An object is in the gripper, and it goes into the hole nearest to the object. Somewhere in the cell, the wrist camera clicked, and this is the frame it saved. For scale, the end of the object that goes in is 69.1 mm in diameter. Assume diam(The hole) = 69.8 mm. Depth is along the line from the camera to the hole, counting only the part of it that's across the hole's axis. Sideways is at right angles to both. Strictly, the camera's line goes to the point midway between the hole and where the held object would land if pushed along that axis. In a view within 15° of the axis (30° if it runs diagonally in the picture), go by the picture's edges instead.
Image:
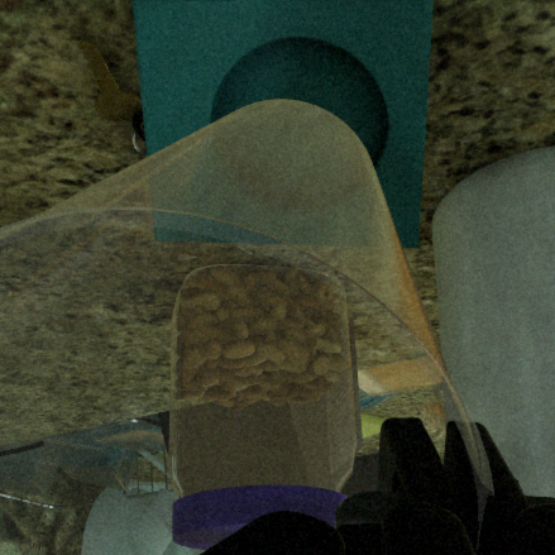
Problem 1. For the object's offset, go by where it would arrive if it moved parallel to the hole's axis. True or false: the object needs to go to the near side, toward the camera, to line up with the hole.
True

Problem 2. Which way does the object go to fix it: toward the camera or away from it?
Toward the camera, 13.6 mm.
